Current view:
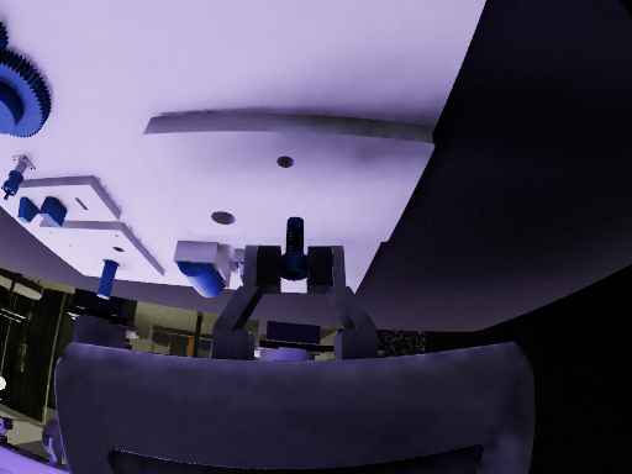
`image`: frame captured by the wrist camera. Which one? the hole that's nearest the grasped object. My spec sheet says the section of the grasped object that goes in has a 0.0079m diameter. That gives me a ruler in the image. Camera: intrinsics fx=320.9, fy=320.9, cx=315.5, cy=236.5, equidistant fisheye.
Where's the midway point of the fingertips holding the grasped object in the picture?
[294, 247]
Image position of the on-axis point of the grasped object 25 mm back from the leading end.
[294, 268]
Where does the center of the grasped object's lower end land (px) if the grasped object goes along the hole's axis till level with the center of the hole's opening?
[298, 165]
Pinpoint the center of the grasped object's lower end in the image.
[295, 221]
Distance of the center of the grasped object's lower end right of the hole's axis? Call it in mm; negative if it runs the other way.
7
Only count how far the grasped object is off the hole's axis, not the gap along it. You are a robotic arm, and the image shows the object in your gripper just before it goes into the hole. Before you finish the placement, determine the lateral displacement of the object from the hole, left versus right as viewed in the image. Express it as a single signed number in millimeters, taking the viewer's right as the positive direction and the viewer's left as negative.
+7 mm
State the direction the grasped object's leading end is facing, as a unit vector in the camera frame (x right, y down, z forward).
[-0.01, -0.83, 0.55]
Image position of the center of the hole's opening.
[285, 162]
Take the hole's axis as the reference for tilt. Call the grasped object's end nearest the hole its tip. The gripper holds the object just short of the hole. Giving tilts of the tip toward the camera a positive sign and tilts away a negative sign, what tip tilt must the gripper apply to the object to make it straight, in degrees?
+5°
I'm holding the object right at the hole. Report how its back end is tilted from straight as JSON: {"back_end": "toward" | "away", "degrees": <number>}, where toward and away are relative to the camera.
{"back_end": "toward", "degrees": 5}
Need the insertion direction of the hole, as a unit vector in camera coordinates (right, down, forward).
[0.02, -0.88, 0.48]
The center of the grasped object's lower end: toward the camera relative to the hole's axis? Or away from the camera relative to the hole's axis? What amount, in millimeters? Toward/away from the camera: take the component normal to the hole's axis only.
away, 2 mm
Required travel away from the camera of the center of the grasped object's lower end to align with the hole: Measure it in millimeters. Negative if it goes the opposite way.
-2
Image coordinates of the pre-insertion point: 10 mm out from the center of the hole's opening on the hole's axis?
[284, 177]
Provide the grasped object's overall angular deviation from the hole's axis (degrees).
5°
